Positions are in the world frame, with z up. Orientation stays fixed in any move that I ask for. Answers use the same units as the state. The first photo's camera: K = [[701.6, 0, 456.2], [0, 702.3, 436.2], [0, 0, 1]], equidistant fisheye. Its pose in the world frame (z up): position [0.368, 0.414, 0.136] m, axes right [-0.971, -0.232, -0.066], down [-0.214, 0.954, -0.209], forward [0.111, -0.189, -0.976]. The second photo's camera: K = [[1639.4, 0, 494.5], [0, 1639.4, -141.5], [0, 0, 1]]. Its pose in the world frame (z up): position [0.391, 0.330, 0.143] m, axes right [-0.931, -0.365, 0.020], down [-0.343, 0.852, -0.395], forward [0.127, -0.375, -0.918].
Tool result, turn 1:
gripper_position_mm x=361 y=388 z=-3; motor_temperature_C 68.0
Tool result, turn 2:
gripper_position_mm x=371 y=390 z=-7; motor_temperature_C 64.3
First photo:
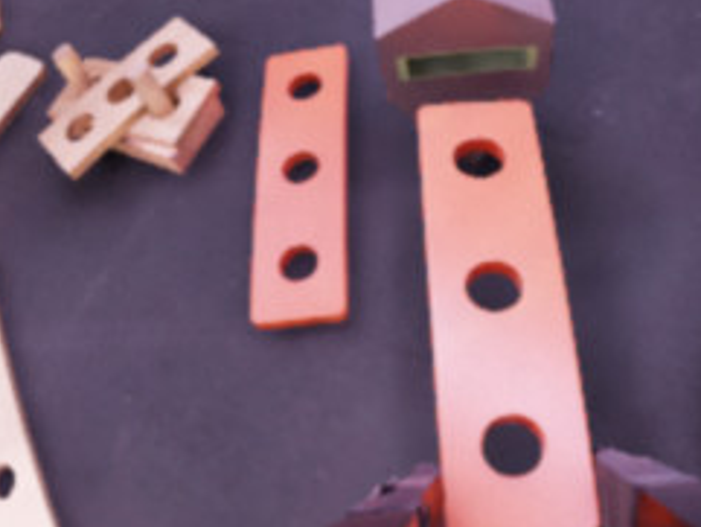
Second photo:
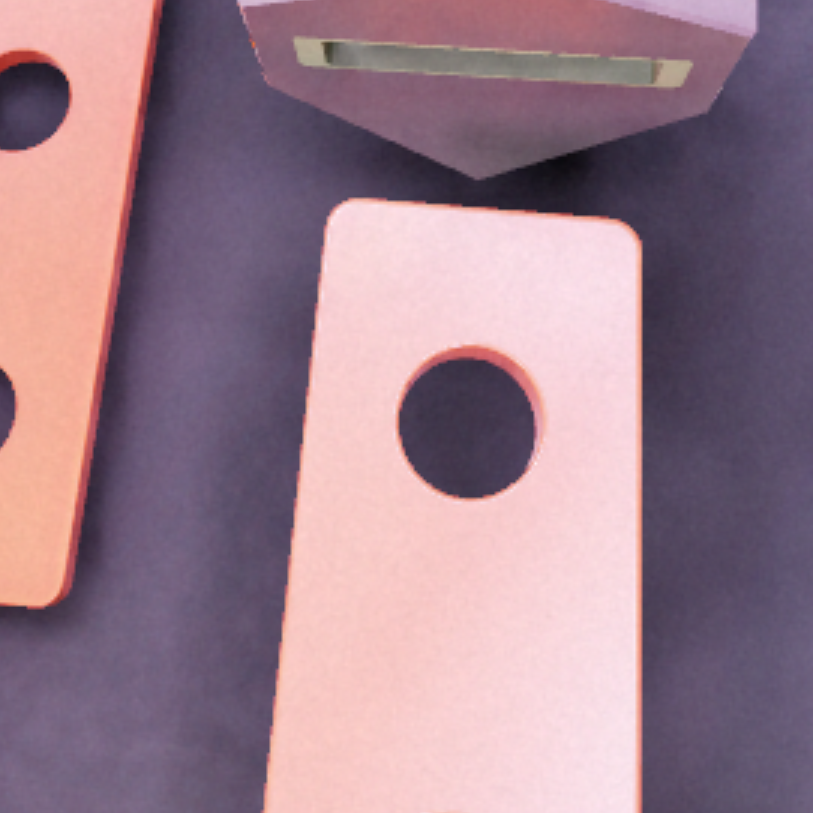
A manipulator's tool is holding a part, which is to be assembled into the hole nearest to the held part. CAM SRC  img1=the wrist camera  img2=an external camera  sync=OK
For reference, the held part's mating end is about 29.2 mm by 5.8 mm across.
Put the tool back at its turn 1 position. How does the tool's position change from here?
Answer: x=-10 y=-2 z=4
